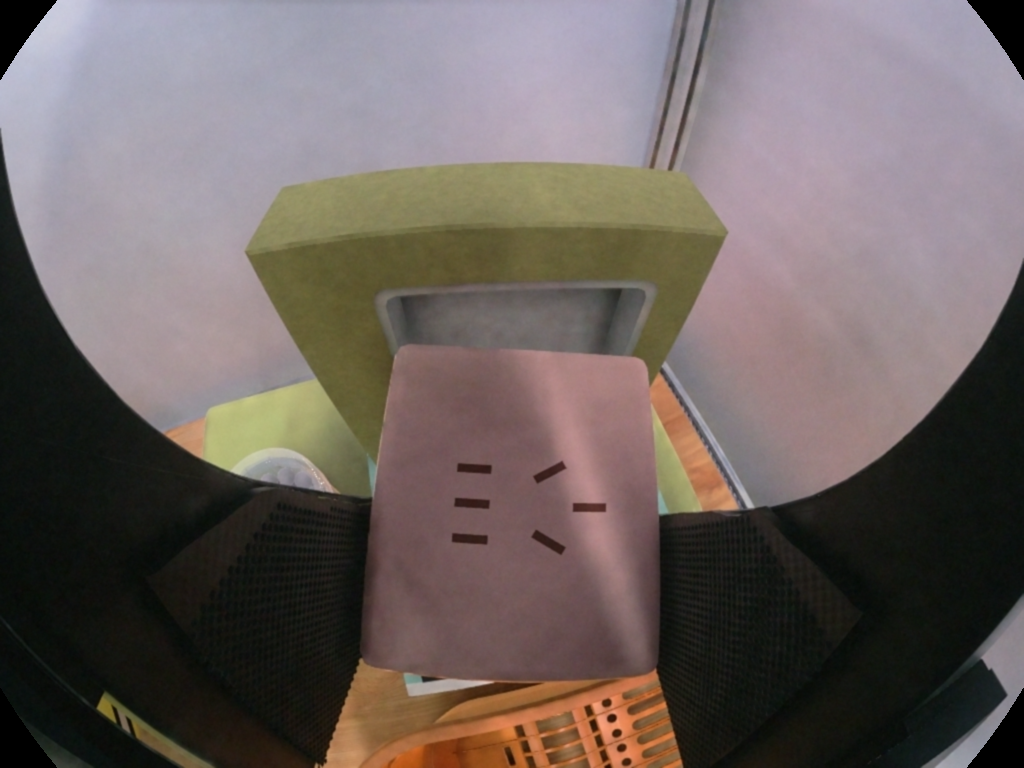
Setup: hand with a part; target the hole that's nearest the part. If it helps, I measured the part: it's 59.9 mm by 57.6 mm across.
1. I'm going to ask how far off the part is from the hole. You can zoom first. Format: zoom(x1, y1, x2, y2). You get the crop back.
zoom(260, 120, 770, 630)
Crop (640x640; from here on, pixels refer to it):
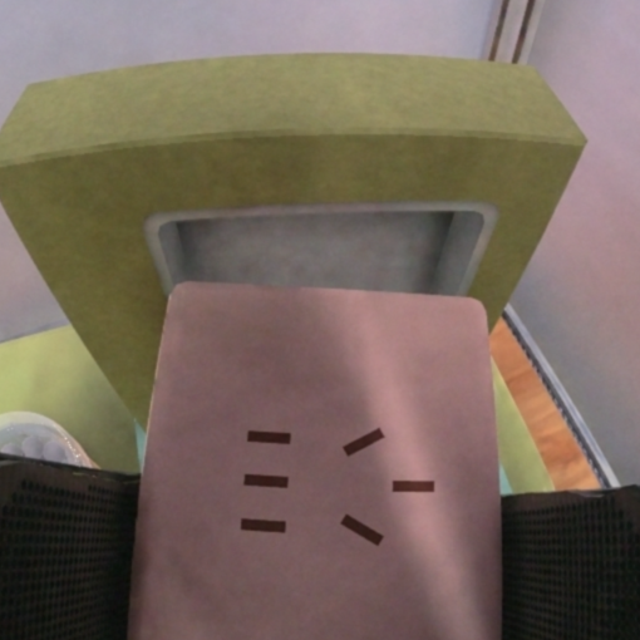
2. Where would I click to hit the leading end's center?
(322, 345)
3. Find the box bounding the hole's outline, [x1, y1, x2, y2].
[153, 210, 489, 377]
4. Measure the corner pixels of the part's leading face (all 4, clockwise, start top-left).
(172, 275), (485, 293), (420, 390), (214, 379)
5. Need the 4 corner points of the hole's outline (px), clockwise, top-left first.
(153, 222), (489, 210), (427, 365), (204, 377)
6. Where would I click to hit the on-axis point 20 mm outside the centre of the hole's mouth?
(328, 386)
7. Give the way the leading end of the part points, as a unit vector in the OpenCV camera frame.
[0.04, -0.90, 0.43]
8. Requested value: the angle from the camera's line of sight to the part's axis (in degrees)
66
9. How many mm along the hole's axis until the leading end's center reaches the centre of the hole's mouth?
7.7 mm
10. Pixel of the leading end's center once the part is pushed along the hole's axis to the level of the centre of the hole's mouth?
(320, 317)
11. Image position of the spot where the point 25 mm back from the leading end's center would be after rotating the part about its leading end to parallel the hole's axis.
(332, 448)
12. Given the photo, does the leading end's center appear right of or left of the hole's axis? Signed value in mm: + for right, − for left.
-0.3
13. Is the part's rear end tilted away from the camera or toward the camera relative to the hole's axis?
away
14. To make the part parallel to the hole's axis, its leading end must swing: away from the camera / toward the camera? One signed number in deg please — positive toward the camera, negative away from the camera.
-7
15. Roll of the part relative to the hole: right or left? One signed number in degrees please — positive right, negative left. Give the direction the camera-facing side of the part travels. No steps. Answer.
+1
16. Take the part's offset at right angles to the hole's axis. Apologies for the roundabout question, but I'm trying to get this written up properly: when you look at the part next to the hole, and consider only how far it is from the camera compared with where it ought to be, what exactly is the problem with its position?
It's too far from the camera
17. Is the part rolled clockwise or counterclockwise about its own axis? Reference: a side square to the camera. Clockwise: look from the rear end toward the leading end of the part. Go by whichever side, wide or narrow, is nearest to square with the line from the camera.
clockwise
